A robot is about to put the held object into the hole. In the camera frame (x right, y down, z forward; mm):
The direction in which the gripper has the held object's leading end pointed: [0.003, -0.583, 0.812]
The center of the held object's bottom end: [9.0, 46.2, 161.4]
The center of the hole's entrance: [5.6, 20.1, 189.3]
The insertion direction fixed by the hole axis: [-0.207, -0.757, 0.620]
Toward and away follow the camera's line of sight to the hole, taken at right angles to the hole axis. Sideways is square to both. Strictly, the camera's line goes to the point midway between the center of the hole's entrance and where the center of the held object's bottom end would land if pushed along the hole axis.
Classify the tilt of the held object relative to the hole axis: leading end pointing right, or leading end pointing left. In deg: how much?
right, 9 deg

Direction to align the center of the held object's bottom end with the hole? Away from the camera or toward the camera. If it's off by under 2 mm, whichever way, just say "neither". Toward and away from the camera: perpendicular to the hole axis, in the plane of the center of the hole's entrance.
away

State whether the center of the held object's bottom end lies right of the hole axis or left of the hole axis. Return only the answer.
left

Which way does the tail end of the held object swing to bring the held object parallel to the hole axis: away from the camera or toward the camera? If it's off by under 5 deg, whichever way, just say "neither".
away
